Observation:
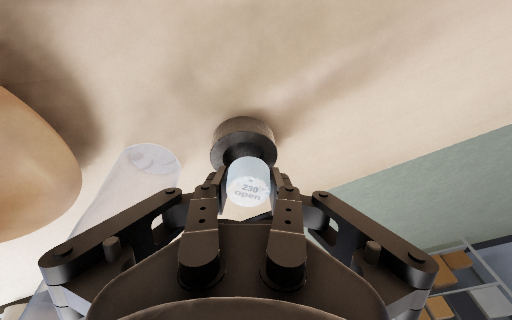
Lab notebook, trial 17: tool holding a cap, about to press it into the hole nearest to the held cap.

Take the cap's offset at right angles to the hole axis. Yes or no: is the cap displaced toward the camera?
No

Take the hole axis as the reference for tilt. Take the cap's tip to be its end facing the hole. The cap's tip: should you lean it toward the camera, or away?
toward

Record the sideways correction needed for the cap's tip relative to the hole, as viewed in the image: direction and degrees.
Left, 5°

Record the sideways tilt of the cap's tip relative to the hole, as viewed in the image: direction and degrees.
Right, 5°

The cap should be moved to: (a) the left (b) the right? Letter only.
a

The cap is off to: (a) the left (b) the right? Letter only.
b
